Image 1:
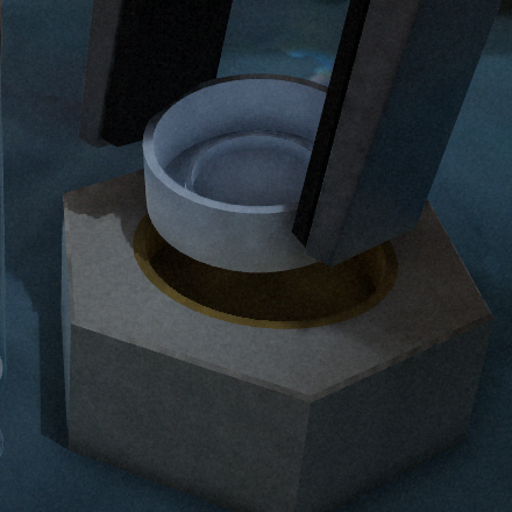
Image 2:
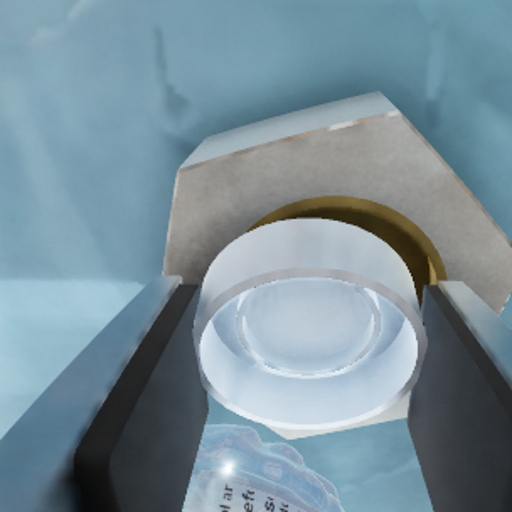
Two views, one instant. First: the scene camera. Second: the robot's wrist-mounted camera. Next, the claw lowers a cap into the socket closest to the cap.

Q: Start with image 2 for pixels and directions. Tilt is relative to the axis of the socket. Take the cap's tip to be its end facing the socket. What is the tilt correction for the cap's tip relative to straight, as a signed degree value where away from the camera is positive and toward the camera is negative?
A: +11°
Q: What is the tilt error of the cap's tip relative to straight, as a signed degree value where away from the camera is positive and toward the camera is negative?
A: -11°
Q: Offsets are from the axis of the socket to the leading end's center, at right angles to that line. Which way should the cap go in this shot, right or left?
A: It should go right.
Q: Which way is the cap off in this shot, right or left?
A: It's off to the left.
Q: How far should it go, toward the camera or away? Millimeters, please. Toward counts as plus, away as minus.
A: -3.5 mm
